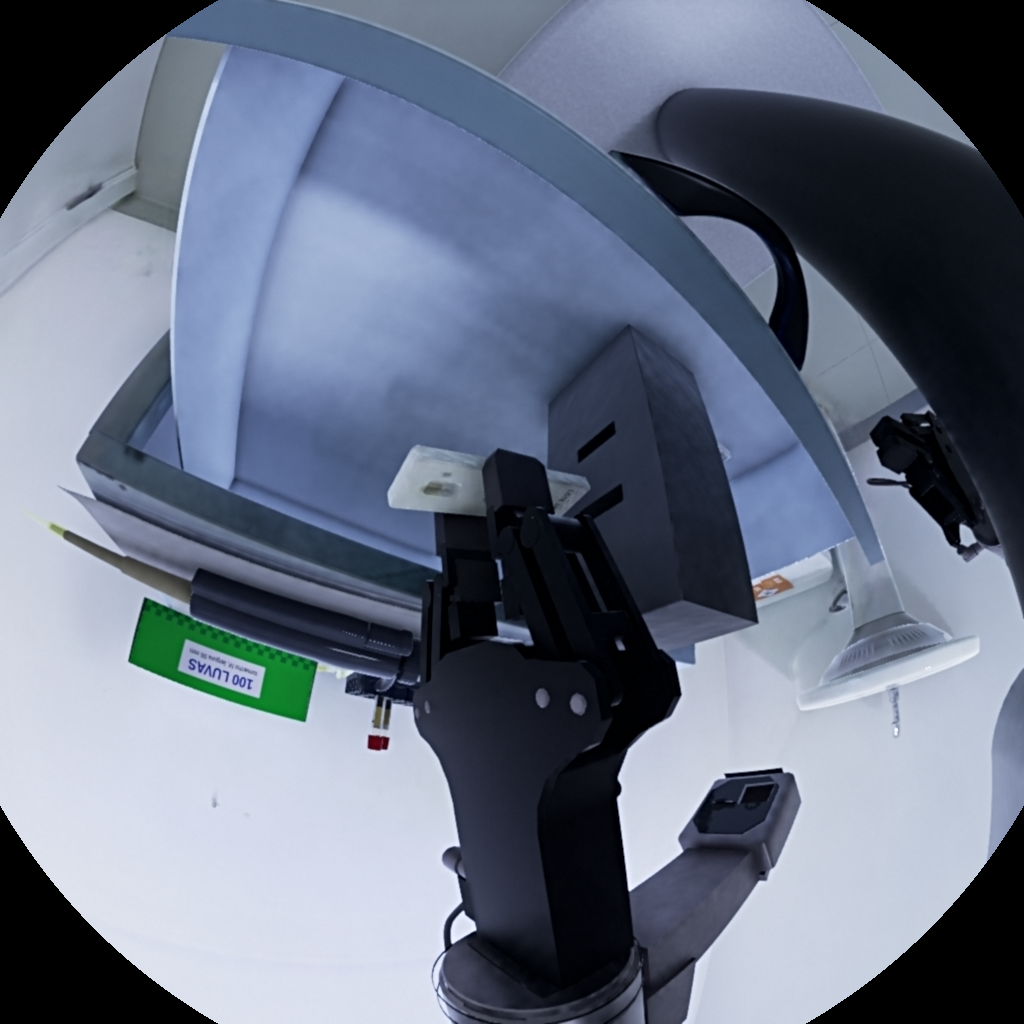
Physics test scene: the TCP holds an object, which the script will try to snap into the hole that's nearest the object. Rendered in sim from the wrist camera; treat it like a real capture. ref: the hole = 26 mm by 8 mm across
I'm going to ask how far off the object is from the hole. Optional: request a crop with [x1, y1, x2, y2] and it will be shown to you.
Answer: [330, 230, 710, 610]
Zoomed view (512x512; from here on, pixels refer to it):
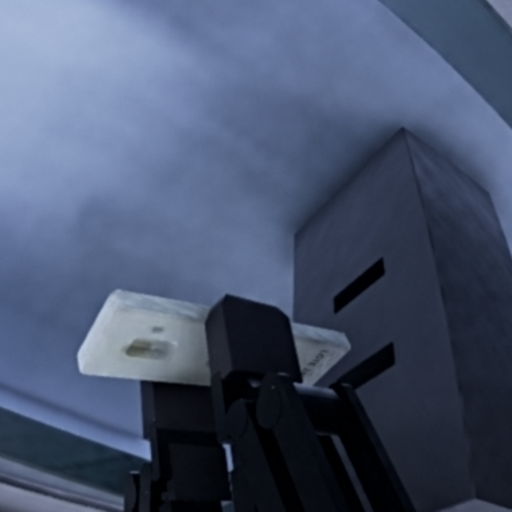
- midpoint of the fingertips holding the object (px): [207, 337]

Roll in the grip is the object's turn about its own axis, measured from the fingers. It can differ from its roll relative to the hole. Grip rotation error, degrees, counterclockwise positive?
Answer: +10°

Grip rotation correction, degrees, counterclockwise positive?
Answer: -10°

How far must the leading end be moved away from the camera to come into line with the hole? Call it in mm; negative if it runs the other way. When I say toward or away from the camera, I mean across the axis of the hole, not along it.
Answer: 0.9
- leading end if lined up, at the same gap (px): [326, 355]
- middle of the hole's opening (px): [364, 372]

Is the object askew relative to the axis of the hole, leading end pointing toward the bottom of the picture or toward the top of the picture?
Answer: up
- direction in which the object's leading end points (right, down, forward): [0.79, 0.08, 0.60]

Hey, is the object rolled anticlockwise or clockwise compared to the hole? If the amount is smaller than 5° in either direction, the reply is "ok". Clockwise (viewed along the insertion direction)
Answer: anticlockwise

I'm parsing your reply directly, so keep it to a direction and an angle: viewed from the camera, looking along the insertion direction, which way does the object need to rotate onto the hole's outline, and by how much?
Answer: clockwise 11°
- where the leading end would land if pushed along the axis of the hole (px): [362, 380]

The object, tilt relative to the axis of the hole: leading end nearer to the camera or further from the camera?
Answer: further

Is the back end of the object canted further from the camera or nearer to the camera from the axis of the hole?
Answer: nearer
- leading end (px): [324, 364]
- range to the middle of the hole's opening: 16.4 cm
